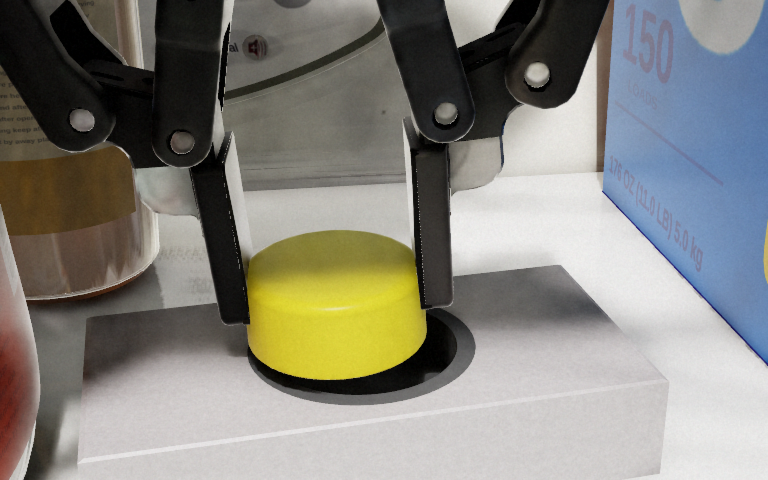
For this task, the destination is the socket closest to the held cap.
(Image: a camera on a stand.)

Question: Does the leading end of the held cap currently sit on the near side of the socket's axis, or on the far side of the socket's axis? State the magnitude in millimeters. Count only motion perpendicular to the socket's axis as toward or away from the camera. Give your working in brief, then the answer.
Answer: Leading end at (337, 332), socket at (361, 344)
Gap along the axis ≈ 5.4 mm
Pushed straight in, it lands at (338, 353)
Its miss has a component of 8.0 px to the near side
Scale that way ≈ 2.15 px/mm
Offset = 8.0 / 2.15 = 3.7 mm
Final answer: Near side, 3.7 mm

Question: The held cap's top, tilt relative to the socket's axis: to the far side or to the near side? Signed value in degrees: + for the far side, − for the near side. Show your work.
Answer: If it were straight, the held cap would be seen about 62° from end-on
It's seen about 60° from end-on
Its top leans 62 - 60 = 2° to the near side, so its leading end points to the far side
Final answer: -2

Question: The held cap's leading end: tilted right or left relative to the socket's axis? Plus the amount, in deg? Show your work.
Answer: Leading end at (337, 332)
10 mm back along its center line: (335, 292)
If it were straight, that would be at (336, 291)
The difference has a component of 0.8 px left
At about 4.57 px/mm, that's 0.8 / 4.57 = 0.2 mm
Its top leans asin(0.2 / 10) = 1° that way, so its leading end points right
Final answer: Right, 1 degree

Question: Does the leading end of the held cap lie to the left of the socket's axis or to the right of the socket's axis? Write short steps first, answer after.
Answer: Leading end at (337, 332), socket at (361, 344)
Gap along the axis ≈ 5.4 mm
Pushed straight in, it lands at (338, 353)
Its miss has a component of 23.5 px left
Scale that way ≈ 4.41 px/mm
Offset = 23.5 / 4.41 = 5.3 mm
Final answer: Left

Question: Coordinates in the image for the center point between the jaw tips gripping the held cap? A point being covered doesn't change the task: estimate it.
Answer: (337, 302)

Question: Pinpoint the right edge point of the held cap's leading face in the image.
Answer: (426, 327)

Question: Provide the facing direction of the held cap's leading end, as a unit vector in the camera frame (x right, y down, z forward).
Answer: [0.03, 0.90, 0.43]
